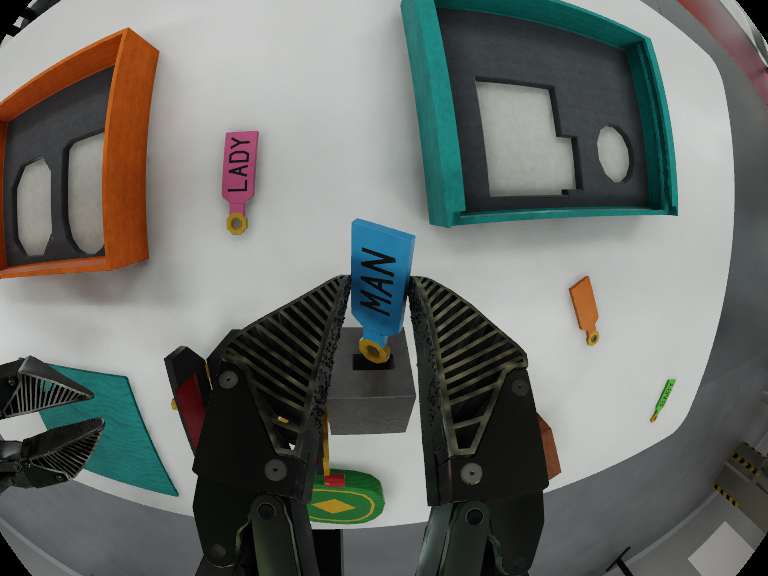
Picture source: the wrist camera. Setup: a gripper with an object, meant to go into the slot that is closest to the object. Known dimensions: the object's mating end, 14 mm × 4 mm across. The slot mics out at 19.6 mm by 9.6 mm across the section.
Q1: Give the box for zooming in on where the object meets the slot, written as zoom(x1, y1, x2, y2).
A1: zoom(310, 260, 450, 400)
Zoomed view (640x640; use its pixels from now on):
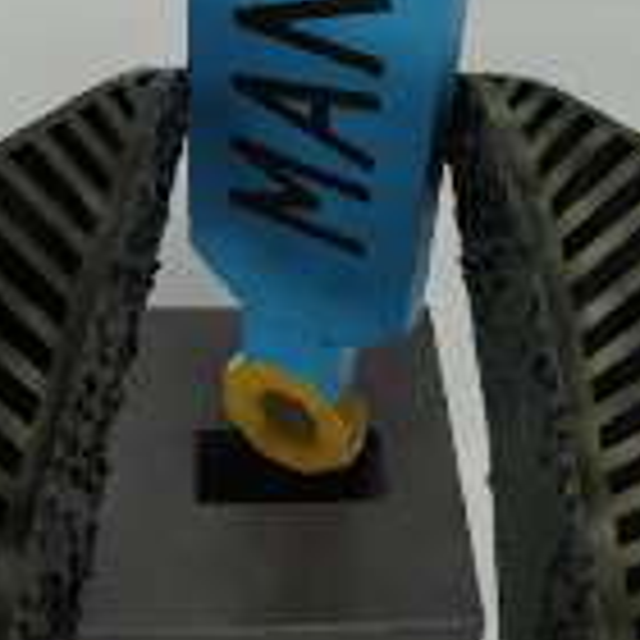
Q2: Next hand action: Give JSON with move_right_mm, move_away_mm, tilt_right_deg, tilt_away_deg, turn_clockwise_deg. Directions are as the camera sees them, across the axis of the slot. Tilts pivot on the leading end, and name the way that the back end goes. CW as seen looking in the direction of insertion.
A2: {"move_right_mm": -0.3, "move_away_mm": -0.6, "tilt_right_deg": 0, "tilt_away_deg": -1, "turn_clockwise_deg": -33}
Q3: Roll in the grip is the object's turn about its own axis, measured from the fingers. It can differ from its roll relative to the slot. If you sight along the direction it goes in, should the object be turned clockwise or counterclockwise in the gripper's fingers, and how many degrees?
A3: Counterclockwise, 28 degrees
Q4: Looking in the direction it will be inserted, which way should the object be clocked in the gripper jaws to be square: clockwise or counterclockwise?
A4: Counterclockwise
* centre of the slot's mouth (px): (287, 465)
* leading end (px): (291, 452)
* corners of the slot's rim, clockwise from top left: (190, 430), (378, 426), (388, 500), (192, 505)
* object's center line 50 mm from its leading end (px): (318, 48)
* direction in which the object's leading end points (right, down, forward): [-0.06, 0.78, 0.63]
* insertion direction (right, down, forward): [-0.07, 0.77, 0.63]
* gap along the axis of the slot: 2 mm
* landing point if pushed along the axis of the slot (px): (290, 461)
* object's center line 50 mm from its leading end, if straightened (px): (321, 52)
